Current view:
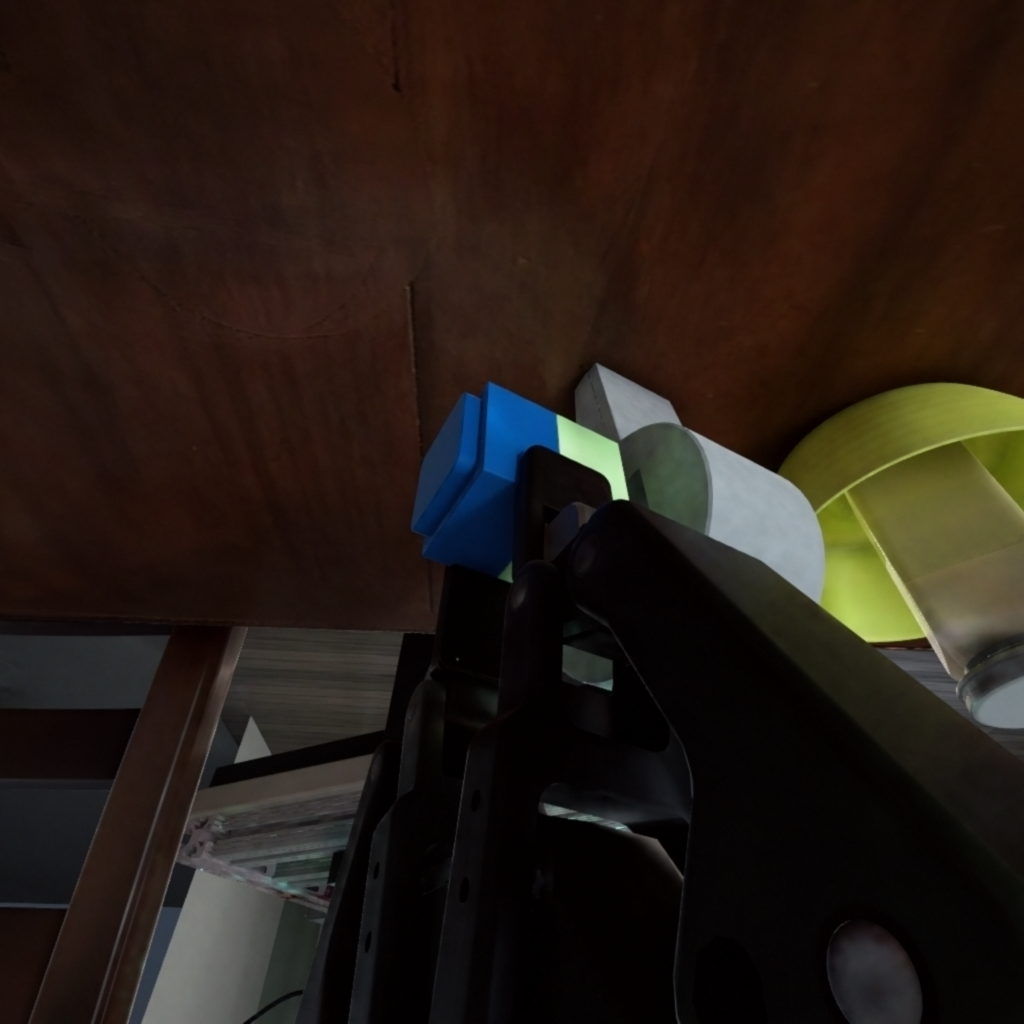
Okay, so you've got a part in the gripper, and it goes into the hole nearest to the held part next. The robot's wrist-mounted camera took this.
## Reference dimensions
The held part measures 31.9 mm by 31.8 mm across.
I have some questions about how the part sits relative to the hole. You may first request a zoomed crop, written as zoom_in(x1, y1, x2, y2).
zoom_in(340, 400, 740, 800)
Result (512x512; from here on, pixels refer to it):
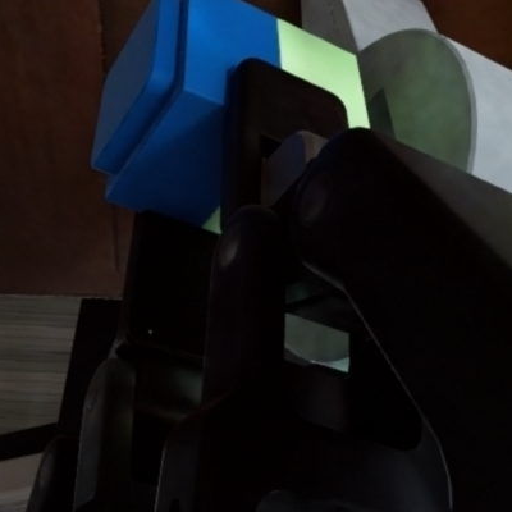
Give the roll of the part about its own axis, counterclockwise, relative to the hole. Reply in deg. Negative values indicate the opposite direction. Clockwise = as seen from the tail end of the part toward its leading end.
-1
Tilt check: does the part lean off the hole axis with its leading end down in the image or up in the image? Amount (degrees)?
0°
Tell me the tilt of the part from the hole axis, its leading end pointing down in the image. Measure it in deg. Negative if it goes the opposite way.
0
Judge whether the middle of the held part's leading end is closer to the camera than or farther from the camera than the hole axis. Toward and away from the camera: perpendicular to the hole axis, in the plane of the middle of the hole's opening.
closer
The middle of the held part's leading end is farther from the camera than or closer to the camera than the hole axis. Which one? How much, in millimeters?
3 mm closer
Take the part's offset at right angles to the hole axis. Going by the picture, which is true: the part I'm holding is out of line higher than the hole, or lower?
higher
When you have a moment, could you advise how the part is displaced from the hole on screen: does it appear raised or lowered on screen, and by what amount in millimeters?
Raised, 3 mm
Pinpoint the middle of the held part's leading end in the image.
(318, 157)
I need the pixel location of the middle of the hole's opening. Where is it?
(347, 187)
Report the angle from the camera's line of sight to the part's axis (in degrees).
62
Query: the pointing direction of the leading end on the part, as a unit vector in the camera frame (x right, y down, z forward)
[0.87, 0.34, 0.35]
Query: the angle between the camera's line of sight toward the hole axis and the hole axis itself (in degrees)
60
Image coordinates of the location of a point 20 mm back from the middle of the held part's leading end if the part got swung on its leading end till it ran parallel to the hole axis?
(232, 122)
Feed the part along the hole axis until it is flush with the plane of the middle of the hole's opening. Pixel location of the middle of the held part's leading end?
(360, 174)
